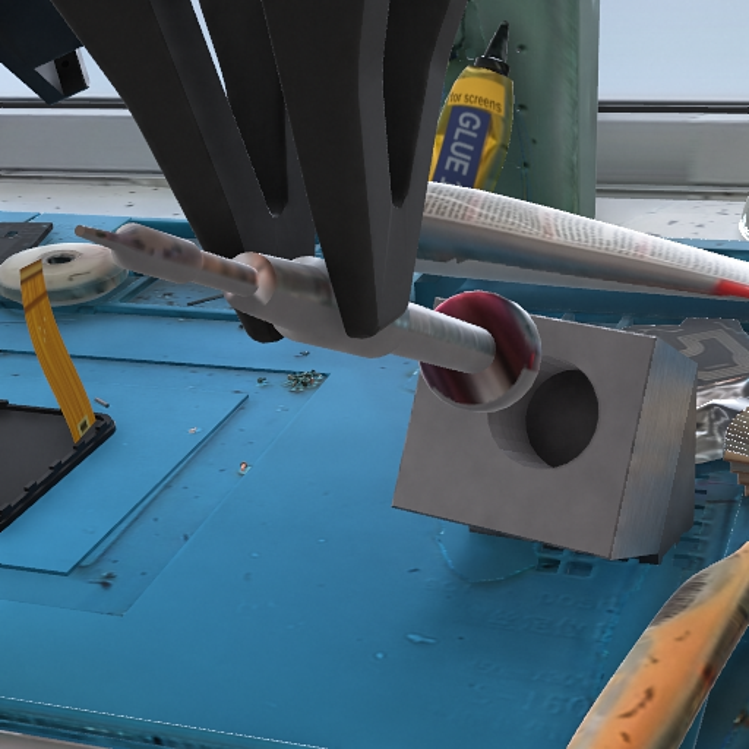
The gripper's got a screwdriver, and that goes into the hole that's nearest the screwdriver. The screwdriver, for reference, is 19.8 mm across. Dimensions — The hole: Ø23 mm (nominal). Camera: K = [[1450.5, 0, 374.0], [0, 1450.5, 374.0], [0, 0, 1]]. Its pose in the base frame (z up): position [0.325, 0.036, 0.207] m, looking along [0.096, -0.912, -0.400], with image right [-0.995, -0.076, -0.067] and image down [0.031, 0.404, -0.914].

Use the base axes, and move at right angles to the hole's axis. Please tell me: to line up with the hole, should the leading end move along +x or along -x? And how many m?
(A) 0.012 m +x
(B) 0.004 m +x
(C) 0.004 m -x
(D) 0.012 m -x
B
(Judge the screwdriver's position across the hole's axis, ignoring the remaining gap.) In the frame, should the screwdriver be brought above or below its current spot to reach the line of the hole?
Below
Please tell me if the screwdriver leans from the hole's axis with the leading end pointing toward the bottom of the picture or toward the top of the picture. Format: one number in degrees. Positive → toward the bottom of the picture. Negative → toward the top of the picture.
-1
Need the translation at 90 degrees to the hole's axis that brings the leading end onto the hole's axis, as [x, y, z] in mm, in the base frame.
[3.5, 2.2, -5.8]
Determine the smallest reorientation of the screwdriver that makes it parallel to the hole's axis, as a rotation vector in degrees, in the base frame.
[1, 0, 0]
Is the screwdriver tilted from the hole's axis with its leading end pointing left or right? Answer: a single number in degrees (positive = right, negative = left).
0
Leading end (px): (485, 353)
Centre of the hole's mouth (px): (542, 412)
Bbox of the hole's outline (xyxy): [487, 355, 598, 469]
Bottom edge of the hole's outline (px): (542, 469)
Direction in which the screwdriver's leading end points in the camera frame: [0.35, 0.07, 0.93]
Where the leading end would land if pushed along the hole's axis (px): (558, 380)
